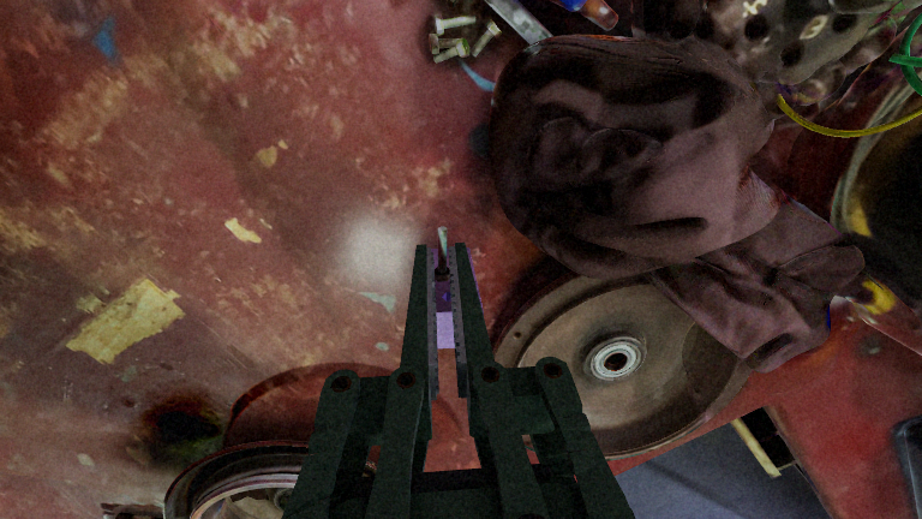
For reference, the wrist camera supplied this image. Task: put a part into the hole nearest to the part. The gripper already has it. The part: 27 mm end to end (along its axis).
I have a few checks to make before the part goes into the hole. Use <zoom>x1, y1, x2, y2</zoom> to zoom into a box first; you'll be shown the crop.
<zoom>340, 200, 490, 350</zoom>
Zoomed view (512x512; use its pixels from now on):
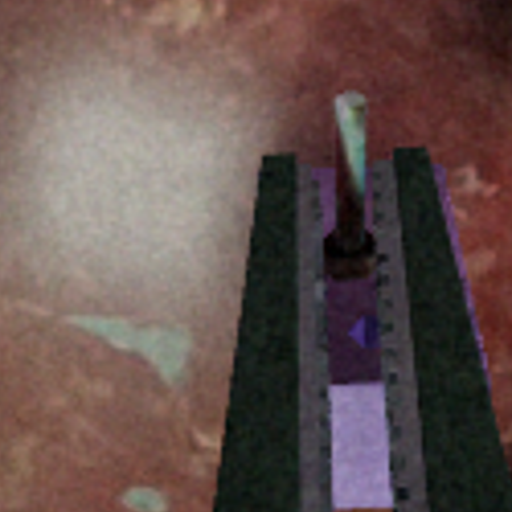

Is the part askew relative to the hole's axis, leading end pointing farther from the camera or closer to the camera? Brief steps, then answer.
If it were straight, the part would be seen about 59° from end-on
It's seen about 54° from end-on
Its rear end leans 59 - 54 = 5° closer to the camera, so its leading end points farther from the camera
Answer: farther

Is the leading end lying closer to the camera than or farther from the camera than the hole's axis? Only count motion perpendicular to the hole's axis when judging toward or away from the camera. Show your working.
Leading end at (349,265), hole at (382,331)
Gap along the axis ≈ 15.1 mm
Pushed straight in, it lands at (352,354)
Its miss has a component of 22.0 px closer to the camera
Scale that way ≈ 3.75 px/mm
Offset = 22.0 / 3.75 = 5.9 mm
Answer: closer

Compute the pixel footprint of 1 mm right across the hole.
6.6

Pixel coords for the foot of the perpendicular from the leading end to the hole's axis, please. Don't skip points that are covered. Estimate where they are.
(380,244)
